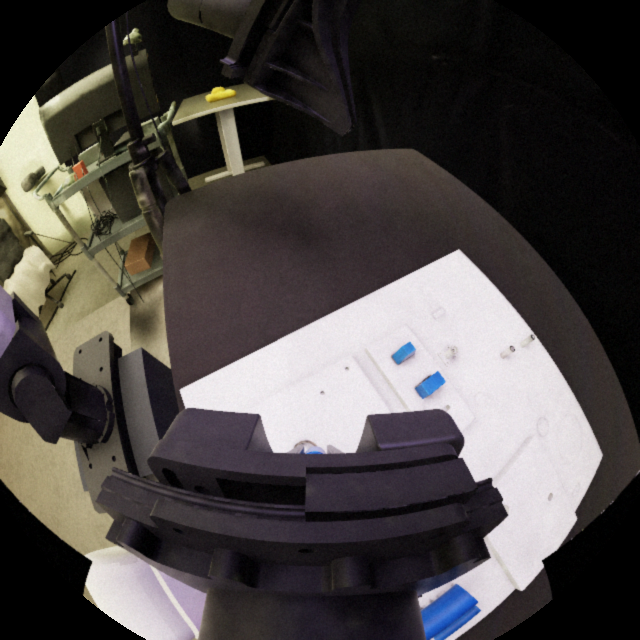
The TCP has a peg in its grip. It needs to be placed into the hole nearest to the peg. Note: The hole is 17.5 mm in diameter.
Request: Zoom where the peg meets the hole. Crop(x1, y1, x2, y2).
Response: crop(270, 400, 370, 500)
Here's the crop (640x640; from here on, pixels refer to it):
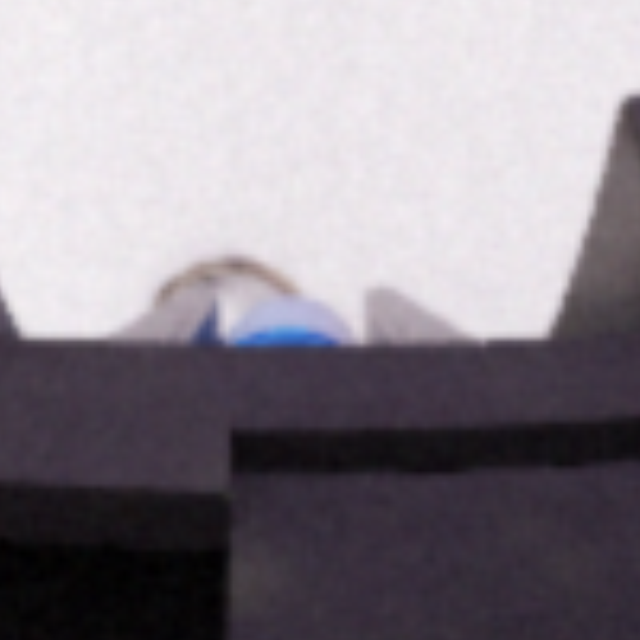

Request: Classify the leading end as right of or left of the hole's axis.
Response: Right

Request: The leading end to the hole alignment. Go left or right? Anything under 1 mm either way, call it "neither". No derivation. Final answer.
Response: Left

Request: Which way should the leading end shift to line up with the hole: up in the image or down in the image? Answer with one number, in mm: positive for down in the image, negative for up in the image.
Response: -2

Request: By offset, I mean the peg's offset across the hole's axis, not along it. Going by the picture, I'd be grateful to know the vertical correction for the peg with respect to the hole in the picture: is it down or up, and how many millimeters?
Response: Up, 2 mm
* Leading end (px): (291, 363)
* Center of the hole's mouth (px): (229, 341)
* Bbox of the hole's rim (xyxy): [157, 273, 301, 411]
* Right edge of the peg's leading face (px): (362, 363)
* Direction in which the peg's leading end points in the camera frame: [-0.01, 0.43, 0.90]
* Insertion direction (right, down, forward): [-0.01, 0.50, 0.87]
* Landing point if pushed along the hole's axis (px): (291, 360)
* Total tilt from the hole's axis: 5 deg
